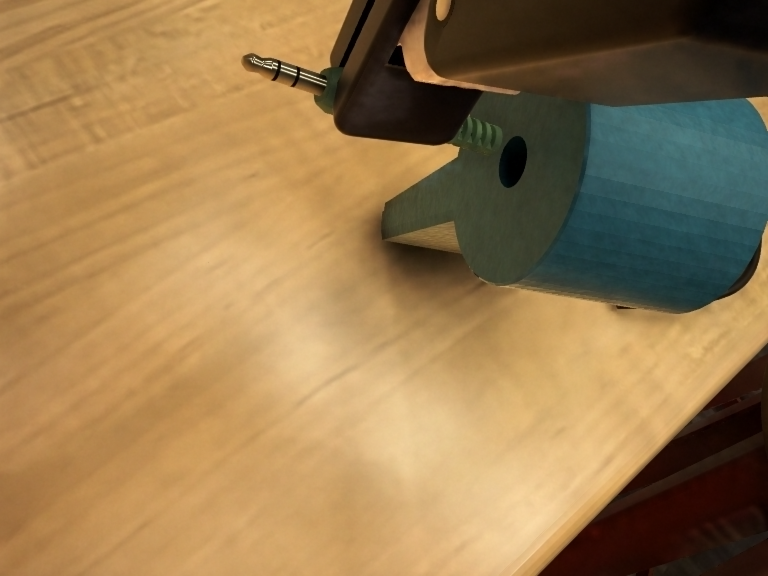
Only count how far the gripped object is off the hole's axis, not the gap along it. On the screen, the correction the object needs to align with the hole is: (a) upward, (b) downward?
(b) downward

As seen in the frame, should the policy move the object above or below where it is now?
Below

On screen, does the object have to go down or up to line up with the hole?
Down

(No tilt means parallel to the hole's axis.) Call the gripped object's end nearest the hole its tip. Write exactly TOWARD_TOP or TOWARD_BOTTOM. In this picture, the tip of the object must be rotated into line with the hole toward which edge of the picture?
TOWARD_TOP

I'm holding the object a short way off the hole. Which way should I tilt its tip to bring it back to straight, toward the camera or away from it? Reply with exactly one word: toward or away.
toward

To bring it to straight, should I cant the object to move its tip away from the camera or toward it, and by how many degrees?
Tip toward the camera, 5°
